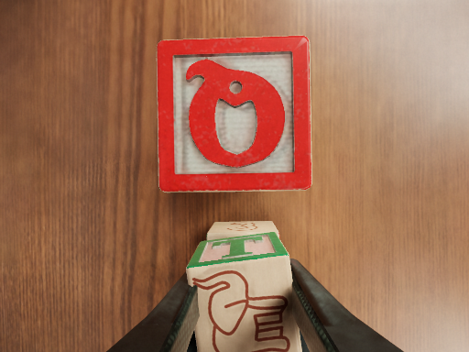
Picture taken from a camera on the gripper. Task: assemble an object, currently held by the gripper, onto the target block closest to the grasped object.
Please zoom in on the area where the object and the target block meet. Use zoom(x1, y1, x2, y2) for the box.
zoom(160, 192, 320, 352)
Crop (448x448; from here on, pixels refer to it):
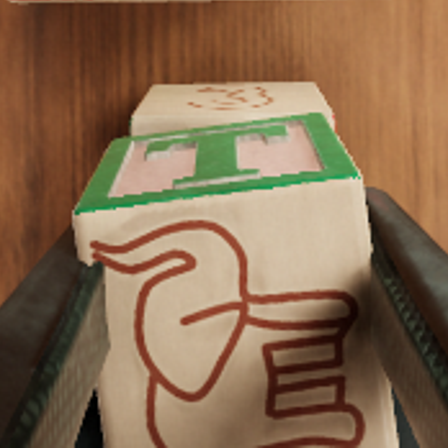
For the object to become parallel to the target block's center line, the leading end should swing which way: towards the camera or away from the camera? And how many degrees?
1 degree away
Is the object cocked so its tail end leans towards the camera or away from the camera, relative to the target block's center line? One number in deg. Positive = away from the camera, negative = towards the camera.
1
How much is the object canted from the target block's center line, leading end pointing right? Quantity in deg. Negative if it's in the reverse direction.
-1
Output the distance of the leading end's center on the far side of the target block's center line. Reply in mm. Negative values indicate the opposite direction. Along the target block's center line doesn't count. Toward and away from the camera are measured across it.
-0.1
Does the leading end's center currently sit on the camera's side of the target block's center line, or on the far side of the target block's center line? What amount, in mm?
0.1 mm to the camera's side
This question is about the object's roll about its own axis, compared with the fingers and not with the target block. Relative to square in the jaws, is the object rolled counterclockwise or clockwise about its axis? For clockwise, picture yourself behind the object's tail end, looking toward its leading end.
Counterclockwise
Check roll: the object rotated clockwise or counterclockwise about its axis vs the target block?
Counterclockwise
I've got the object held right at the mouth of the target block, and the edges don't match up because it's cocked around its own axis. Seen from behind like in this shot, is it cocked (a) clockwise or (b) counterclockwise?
b
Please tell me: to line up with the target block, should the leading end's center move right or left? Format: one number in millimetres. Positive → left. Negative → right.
-0.3
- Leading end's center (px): (231, 230)
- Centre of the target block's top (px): (234, 217)
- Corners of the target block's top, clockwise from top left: (127, 117), (336, 113), (341, 318), (132, 319)
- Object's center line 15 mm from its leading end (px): (233, 277)
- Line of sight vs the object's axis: 20 degrees
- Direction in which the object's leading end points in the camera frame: [0.01, -0.02, 1.00]
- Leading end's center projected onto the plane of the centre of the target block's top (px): (231, 216)
